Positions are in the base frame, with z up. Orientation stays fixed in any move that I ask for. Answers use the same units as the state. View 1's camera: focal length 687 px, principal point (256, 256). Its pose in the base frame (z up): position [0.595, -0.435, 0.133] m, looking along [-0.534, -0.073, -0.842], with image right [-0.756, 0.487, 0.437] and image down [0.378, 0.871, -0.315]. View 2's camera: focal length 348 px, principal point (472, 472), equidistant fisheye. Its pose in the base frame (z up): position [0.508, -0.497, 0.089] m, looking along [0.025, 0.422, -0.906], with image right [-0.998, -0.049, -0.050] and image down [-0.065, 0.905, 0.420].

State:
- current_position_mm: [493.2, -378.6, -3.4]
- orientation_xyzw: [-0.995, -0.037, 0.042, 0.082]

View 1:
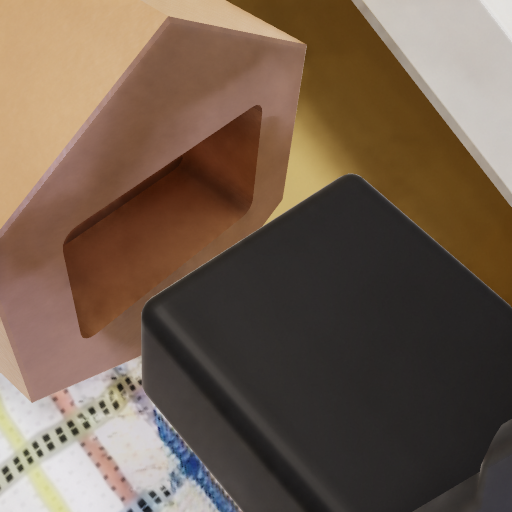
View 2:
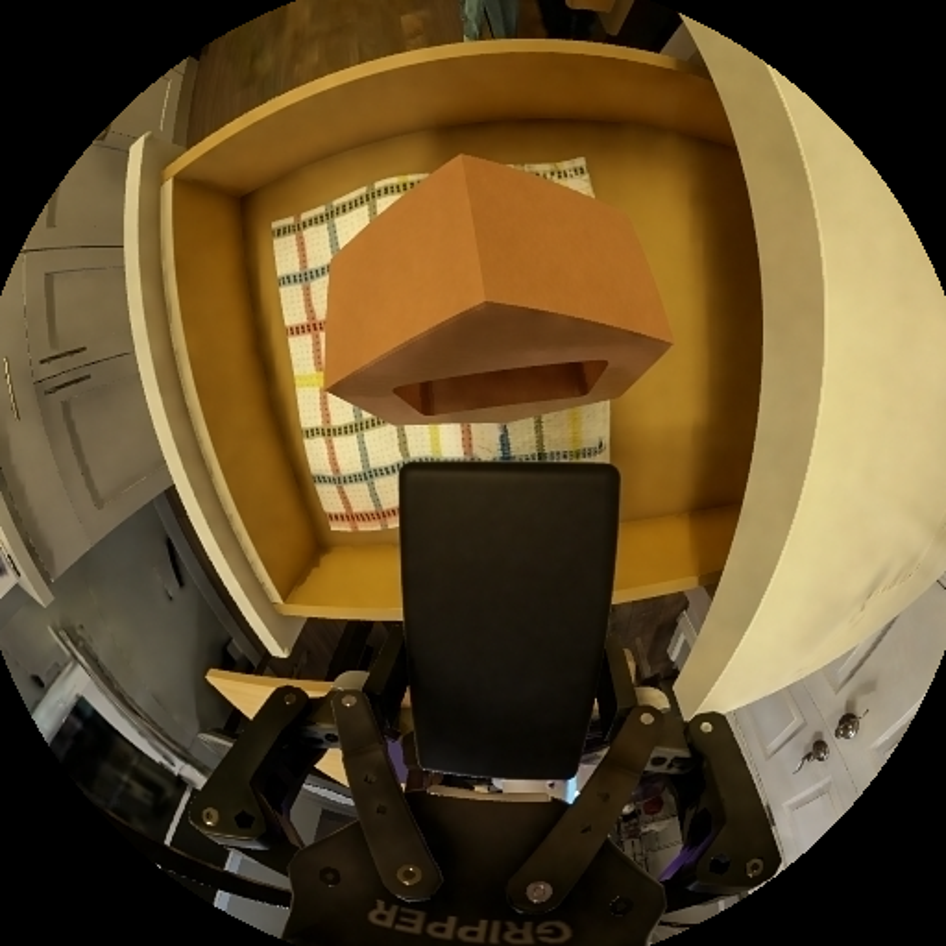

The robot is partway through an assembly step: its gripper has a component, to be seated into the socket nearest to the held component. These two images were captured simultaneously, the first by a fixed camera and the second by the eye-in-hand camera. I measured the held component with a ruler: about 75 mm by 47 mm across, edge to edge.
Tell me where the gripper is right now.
[493.2, -378.6, -3.4]
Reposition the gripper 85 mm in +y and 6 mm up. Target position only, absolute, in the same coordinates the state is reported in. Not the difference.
[493.2, -293.6, 2.6]
